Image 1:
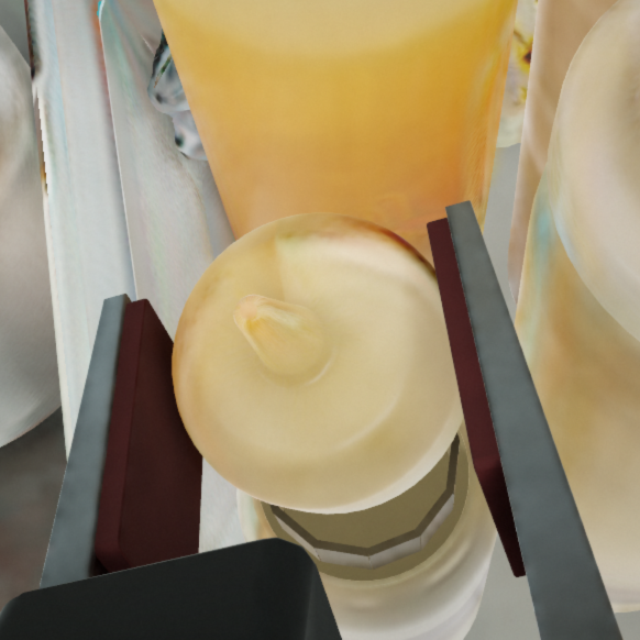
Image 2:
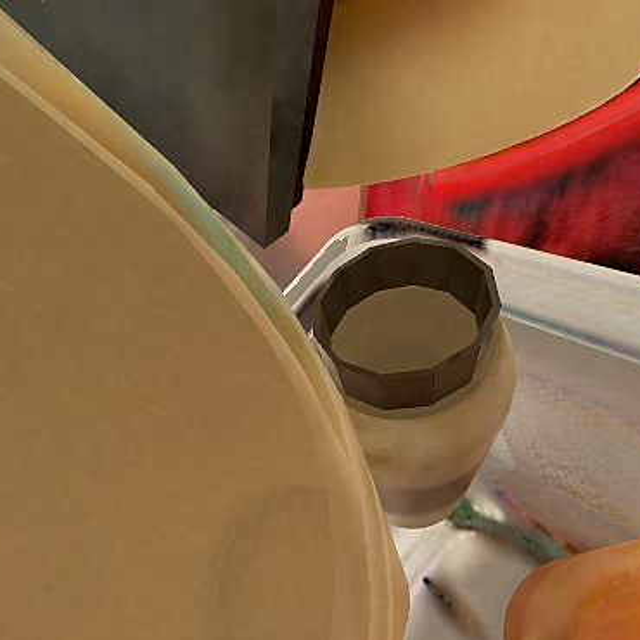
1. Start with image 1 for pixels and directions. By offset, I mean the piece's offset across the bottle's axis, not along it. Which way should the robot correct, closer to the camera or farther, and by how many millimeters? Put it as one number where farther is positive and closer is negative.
-3.1 mm

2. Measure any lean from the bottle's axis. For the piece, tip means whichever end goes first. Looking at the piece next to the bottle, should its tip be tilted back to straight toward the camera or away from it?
Its tip should be tilted back toward the camera.

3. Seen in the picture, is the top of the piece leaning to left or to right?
left

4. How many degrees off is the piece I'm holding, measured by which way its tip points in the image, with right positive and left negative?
11°

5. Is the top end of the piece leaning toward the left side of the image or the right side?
Left side
